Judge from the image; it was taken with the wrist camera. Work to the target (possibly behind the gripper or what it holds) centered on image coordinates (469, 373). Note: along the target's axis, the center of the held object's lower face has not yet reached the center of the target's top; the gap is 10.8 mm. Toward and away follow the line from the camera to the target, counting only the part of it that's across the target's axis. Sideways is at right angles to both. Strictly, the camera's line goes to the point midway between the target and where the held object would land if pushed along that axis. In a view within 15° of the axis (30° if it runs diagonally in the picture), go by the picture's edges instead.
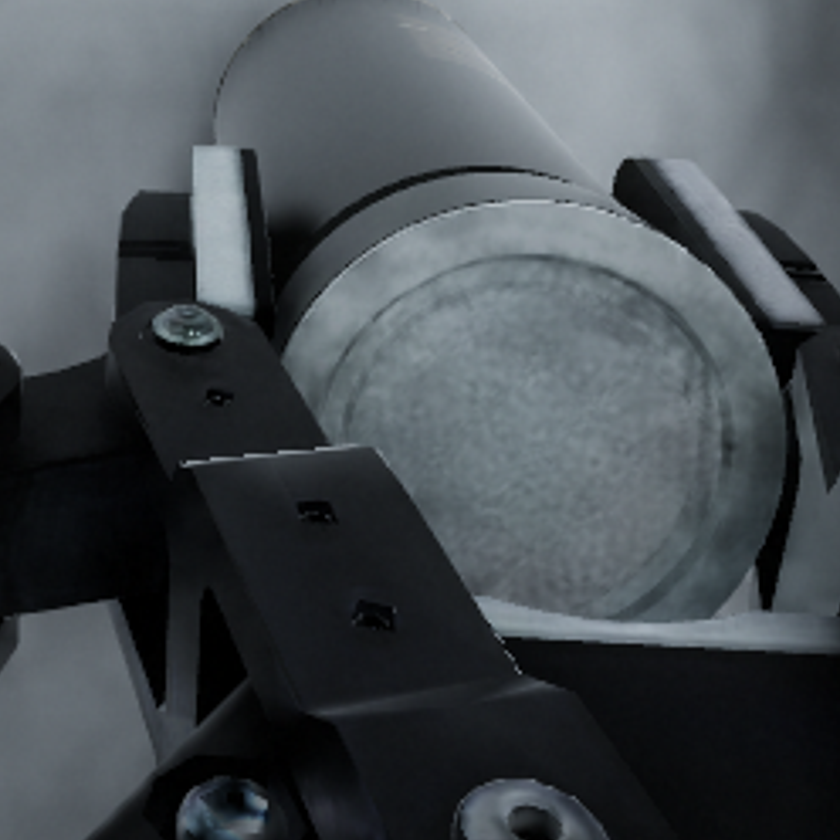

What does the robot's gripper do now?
Swing the held object's tail end 3° to the left and 7° away from the viewer, pivoting on its leading end. Move the held object 2.1 mm away from the viewer. Then push it straight on.
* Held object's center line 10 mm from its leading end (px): [511, 443]
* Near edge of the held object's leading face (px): [390, 191]
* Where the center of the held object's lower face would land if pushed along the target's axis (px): [464, 352]
